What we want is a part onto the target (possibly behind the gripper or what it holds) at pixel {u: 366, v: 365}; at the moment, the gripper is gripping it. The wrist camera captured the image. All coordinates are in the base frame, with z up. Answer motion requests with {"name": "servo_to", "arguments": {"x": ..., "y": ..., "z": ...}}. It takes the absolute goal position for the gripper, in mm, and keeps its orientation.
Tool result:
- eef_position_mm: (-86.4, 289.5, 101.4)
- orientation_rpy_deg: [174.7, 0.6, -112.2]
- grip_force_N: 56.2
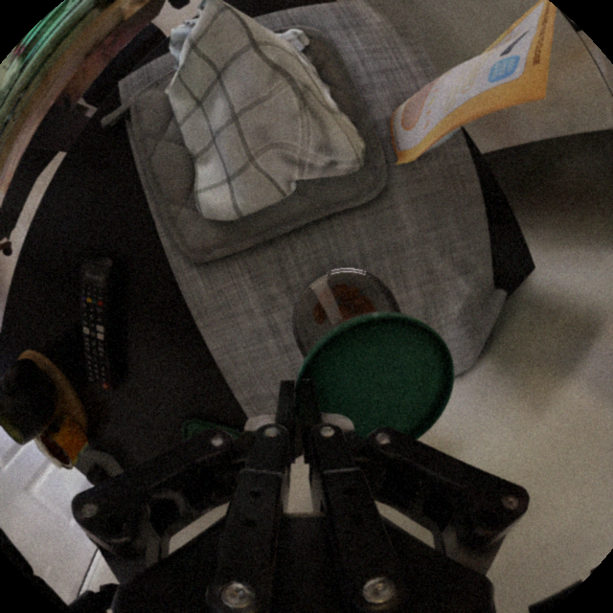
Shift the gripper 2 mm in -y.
{"name": "servo_to", "arguments": {"x": -86.4, "y": 287.5, "z": 101.4}}
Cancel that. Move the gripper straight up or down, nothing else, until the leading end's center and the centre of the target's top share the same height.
{"name": "servo_to", "arguments": {"x": -86.4, "y": 289.5, "z": 75.3}}
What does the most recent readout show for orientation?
[174.7, 0.6, -112.2]
